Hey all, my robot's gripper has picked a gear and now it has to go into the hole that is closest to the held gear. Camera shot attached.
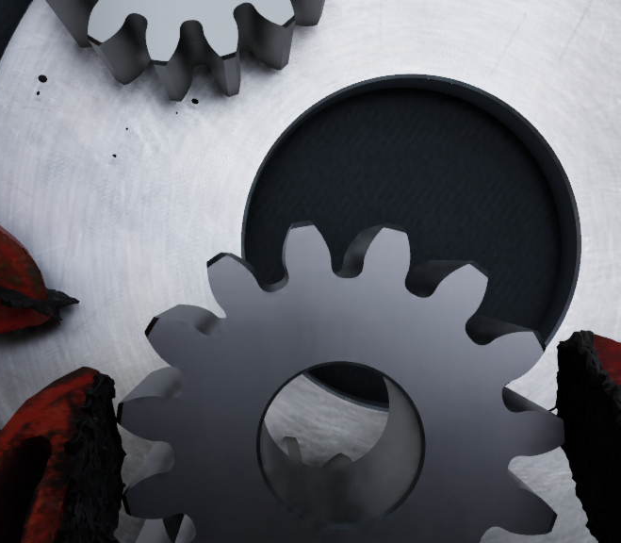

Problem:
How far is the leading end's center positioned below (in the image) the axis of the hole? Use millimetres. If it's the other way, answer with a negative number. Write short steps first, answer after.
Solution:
Leading end at (325, 404), hole at (410, 243)
Gap along the axis ≈ 30.5 mm
Pushed straight in, it lands at (310, 378)
Its miss has a component of 134.9 px down in the image
Scale that way ≈ 6.61 px/mm
Offset = 134.9 / 6.61 = 20.4 mm
Final answer: +20.4
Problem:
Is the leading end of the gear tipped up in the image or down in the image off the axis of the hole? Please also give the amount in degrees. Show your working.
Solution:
Leading end at (325, 404)
20 mm back along its center line: (336, 435)
If it were straight, that would be at (340, 430)
The difference has a component of 5.0 px down in the image
At about 10.13 px/mm, that's 5.0 / 10.13 = 0.5 mm
Its back end leans asin(0.5 / 20) = 1° that way, so its leading end points up in the image
Final answer: Up, 1°
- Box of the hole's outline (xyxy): [246, 79, 576, 408]
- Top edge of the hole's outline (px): (410, 75)
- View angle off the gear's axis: 9°
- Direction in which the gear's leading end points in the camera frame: [0.03, -0.02, 1.00]
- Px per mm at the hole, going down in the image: 6.6
